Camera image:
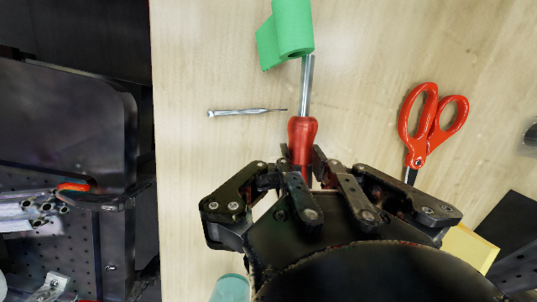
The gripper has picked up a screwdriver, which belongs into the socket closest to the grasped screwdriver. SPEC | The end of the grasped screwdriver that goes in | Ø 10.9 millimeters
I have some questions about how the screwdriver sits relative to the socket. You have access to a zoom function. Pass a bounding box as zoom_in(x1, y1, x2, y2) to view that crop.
zoom_in(270, 10, 370, 110)
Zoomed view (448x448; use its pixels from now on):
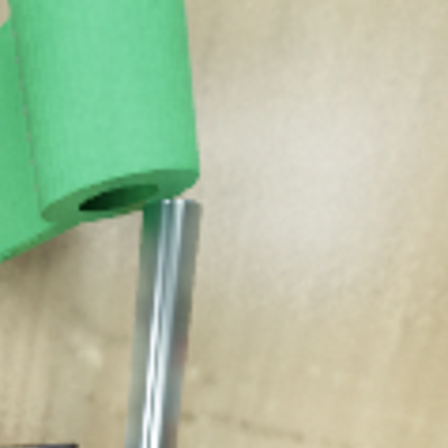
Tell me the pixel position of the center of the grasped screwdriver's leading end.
(172, 204)
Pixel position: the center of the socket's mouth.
(118, 198)
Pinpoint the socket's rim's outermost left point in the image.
(78, 209)
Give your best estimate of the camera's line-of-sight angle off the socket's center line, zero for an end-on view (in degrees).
78
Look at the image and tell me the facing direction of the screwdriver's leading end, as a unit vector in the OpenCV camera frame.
[0.02, -0.95, -0.32]
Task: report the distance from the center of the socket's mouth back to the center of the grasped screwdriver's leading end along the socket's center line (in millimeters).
2.1
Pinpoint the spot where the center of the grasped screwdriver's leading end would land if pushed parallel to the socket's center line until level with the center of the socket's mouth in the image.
(171, 191)
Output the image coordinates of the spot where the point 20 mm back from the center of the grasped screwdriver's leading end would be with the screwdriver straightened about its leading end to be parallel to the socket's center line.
(184, 320)
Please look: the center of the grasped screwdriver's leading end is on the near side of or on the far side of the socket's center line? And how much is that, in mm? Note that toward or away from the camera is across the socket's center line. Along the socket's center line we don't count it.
Hard to tell from this view: somewhere between 2.0 mm to the far side and 14.0 mm to the far side. I'd look again from closer, or from another side.
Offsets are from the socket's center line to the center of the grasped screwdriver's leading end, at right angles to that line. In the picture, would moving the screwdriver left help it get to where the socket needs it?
Yes
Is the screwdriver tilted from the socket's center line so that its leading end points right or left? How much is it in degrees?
12° right
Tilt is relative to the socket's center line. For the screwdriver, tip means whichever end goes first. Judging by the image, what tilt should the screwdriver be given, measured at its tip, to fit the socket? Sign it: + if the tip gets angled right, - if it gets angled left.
-12°
